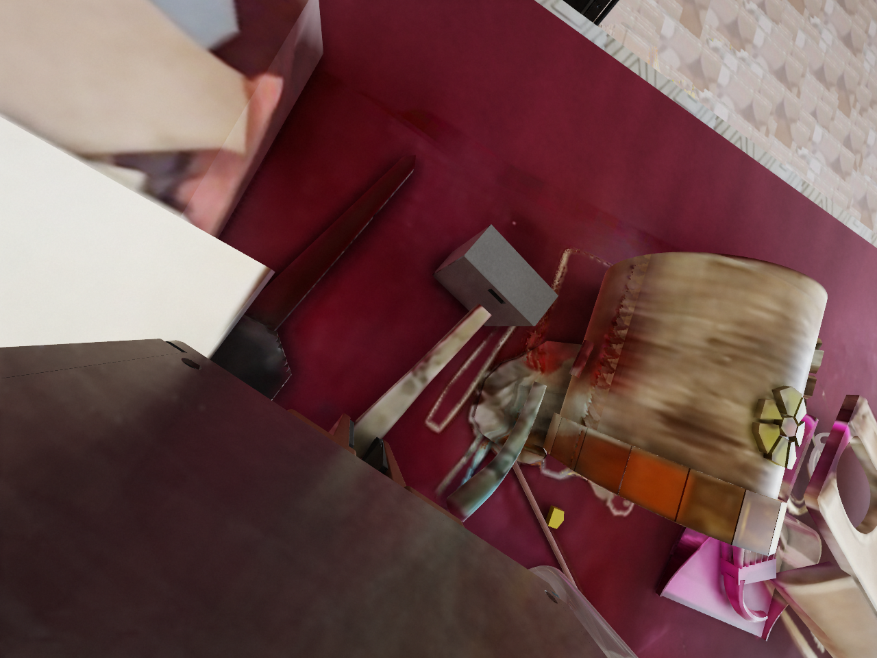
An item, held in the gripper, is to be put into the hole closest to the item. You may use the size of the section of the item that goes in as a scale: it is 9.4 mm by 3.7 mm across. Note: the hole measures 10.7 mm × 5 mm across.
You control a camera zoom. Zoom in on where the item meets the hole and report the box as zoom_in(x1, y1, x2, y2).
zoom_in(430, 260, 530, 360)
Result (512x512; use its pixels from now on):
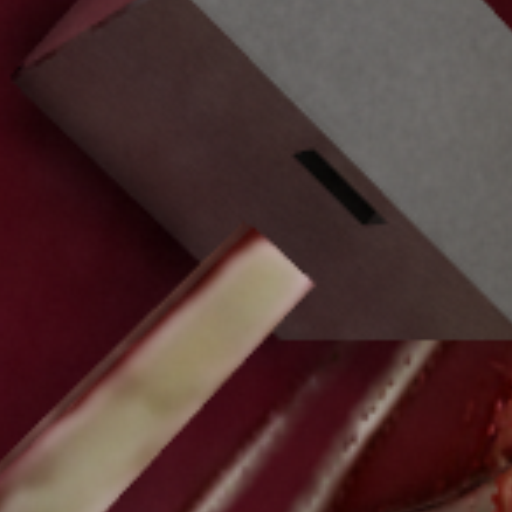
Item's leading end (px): (279, 252)
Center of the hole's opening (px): (339, 188)
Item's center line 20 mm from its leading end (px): (141, 397)
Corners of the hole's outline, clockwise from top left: (291, 154), (313, 148), (388, 223), (364, 226)
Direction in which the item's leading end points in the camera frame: [0.68, -0.73, -0.08]
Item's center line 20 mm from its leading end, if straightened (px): (154, 403)
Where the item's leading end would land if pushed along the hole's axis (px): (330, 189)

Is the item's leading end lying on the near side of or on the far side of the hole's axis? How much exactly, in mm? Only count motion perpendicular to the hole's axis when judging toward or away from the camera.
1.7 mm to the far side

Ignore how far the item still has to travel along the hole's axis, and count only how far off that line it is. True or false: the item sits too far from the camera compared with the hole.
True

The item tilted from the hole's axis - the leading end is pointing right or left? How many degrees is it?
4.2 deg right

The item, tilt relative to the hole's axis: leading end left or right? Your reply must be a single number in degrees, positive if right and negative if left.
+4.2

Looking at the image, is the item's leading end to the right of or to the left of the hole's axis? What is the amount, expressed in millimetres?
0.6 mm left

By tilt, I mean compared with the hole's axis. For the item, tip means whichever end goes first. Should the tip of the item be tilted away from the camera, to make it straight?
Yes

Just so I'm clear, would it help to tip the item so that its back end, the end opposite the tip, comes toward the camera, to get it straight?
Yes
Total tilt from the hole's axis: 15.1 deg
